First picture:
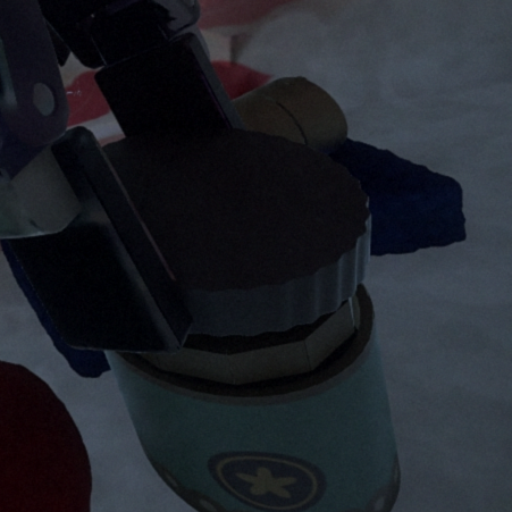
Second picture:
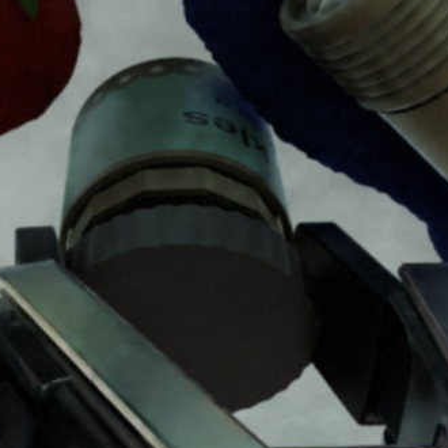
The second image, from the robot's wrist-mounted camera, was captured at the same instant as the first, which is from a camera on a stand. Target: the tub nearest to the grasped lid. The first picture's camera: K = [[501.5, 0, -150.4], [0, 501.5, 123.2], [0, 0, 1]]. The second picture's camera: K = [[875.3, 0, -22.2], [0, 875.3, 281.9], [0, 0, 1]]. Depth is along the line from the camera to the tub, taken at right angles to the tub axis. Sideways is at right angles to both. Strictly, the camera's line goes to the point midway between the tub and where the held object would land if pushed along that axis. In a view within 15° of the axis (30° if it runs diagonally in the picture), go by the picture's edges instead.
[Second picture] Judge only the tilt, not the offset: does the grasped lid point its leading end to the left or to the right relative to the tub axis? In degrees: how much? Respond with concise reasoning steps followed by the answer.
Leading end at [176, 302]
10 mm back along its center line: [178, 342]
If it were straight, that would be at [178, 338]
The difference has a component of 0.4 px to the left
At about 5.66 px/mm, that's 0.4 / 5.66 = 0.1 mm
Its tail end leans asin(0.1 / 10) = 1° that way, so its leading end points to the right
Answer: Right, 1°
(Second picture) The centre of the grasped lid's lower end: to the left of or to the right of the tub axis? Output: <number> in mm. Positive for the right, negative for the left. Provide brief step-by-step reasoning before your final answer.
Leading end at [176, 302], tub at [174, 278]
Gap along the axis ≈ 7.7 mm
Pushed straight on, it lands at [175, 276]
Its miss has a component of 1.7 px to the right
Scale that way ≈ 5.23 px/mm
Offset = 1.7 / 5.23 = 0.3 mm
Answer: 0.3
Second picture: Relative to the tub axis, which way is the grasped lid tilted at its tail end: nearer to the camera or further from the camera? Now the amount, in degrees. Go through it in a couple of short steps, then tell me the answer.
If it were straight, the grasped lid would be seen about 41° from end-on
It's seen about 47° from end-on
Its tail end leans 47 - 41 = 6° further from the camera, so its leading end points nearer to the camera
Answer: Further, 6°
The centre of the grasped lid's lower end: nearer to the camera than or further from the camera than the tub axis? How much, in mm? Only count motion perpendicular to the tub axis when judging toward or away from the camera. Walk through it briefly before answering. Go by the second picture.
The second picture: leading end at [176, 302], tub at [174, 278]
The first picture: leading end at [190, 233], tub at [202, 264]
Let g be the gap along the axis, d the offset away from the second picture's camera, and s the offset to the right in the second picture
s ≈ 0.3 mm
In the second picture it looks 4.5 mm out along the axis: 0.64 g + 0.77 d = 4.5
In the first picture it looks 6.0 mm out along the axis: 0.74 g - 0.16 d + 0.66 s = 6.0
Solving: g = 7.7 mm, d = -0.6 mm
Answer: Nearer, 0.6 mm
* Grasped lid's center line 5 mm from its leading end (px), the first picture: [187, 213]
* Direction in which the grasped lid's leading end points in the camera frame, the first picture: [0.36, 0.85, 0.37]
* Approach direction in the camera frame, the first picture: [0.43, 0.85, 0.30]
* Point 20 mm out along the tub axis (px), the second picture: [176, 349]
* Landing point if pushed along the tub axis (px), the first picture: [199, 263]
